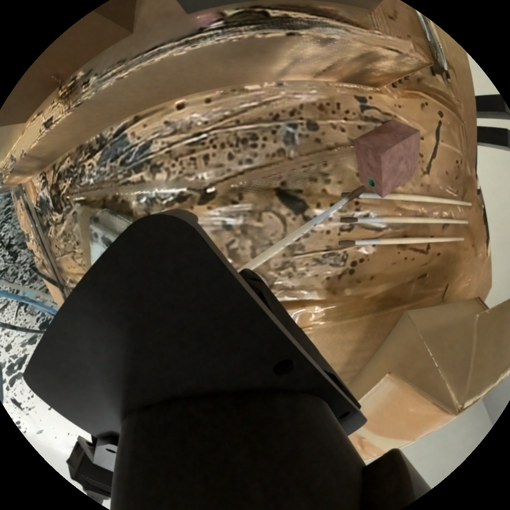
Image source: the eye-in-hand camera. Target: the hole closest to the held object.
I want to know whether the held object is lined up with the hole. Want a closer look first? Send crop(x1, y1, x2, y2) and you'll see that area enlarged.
crop(310, 140, 410, 240)
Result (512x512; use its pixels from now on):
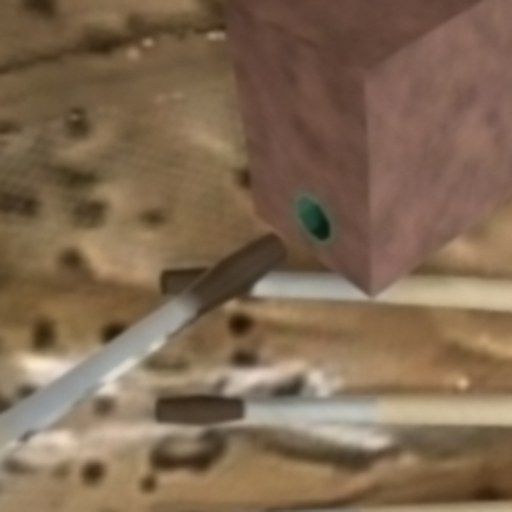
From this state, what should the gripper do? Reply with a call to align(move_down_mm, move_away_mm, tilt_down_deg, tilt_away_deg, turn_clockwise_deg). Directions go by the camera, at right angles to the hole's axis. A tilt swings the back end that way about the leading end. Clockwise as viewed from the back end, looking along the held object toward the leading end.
align(-0.2, 8.9, -1, 0, 0)
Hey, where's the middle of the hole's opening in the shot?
(313, 219)
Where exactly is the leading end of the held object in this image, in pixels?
(276, 245)
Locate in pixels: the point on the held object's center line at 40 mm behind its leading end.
(40, 409)
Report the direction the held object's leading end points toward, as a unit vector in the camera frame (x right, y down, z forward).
[0.82, -0.56, -0.12]
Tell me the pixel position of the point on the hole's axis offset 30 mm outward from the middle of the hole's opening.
(158, 323)
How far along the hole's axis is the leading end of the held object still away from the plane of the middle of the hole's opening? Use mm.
13 mm
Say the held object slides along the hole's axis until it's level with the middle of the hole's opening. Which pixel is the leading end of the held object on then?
(341, 202)
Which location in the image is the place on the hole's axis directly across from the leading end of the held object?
(251, 261)
